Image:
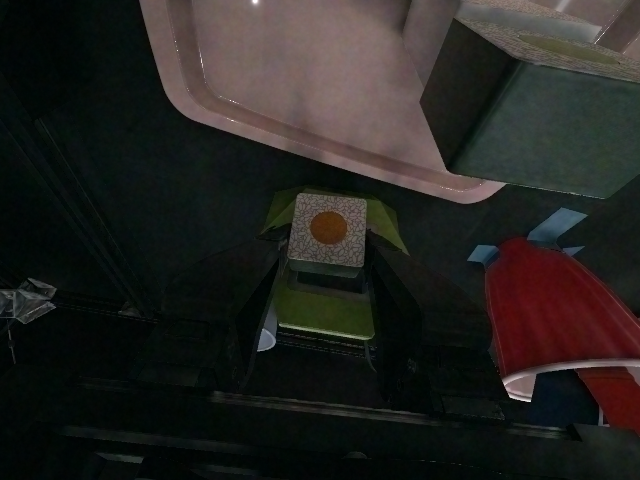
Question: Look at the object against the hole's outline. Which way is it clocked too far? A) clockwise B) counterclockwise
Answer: B
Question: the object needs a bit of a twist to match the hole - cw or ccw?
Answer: cw
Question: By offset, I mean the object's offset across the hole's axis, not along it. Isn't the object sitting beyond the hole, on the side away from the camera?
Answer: Yes
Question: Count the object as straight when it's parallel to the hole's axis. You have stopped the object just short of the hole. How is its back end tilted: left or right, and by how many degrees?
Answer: Left, 3°
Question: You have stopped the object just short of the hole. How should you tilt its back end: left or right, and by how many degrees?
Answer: Right, 3°
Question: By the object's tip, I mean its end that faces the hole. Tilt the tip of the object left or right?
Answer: Left
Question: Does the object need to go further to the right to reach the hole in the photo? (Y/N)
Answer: Y
